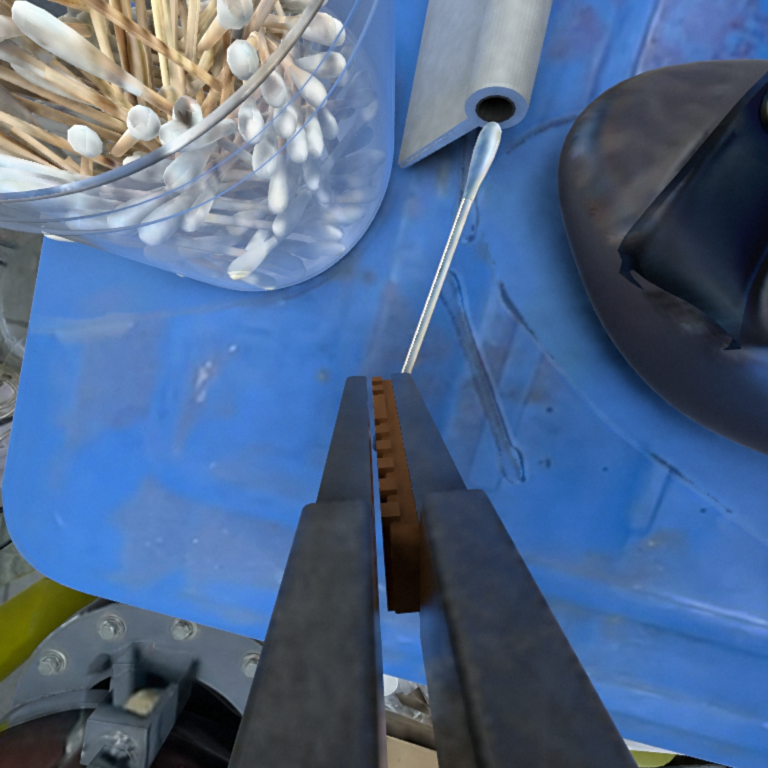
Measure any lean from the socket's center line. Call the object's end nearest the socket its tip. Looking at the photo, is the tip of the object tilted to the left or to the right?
To the right.

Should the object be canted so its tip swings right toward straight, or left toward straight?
Left

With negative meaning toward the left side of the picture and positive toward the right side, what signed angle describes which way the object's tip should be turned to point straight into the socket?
-8°

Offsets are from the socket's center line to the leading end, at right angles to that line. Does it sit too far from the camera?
No.

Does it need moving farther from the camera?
Yes.

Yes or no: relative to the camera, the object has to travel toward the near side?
No
